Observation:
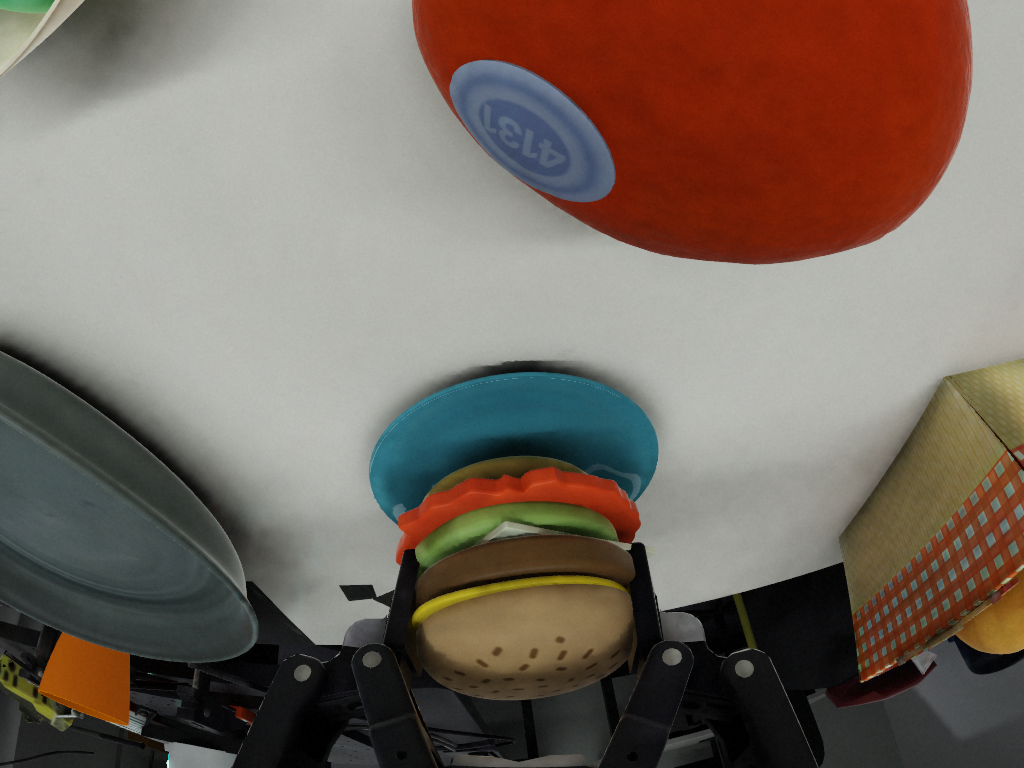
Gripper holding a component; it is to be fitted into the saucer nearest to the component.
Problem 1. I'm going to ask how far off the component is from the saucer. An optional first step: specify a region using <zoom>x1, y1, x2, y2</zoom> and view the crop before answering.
<zoom>250, 268, 750, 768</zoom>
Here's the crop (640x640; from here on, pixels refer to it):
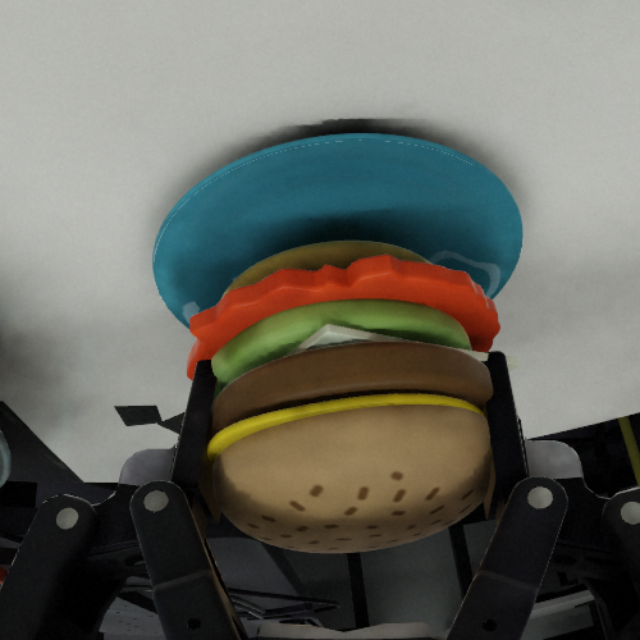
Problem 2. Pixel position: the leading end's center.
(332, 303)
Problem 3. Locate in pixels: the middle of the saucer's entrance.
(344, 275)
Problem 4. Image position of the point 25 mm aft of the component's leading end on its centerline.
(343, 385)
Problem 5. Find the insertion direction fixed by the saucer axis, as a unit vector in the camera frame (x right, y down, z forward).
[-0.11, -0.68, 0.73]
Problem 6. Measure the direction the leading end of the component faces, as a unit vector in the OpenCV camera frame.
[-0.10, -0.69, 0.72]
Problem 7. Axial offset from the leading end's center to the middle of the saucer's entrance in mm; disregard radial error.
3.2 mm
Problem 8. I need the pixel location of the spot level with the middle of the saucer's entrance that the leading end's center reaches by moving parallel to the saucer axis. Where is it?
(331, 293)
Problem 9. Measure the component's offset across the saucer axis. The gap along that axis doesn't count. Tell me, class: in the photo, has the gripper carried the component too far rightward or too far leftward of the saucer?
It has carried it too far leftward.
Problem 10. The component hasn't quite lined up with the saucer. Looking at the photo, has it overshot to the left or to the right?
It has overshot to the left.
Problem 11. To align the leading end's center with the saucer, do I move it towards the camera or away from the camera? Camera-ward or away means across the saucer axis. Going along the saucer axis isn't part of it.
towards
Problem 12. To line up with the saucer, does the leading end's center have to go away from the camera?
no
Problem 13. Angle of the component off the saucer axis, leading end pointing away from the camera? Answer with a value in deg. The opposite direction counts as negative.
-1
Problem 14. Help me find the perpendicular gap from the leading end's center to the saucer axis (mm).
8.8
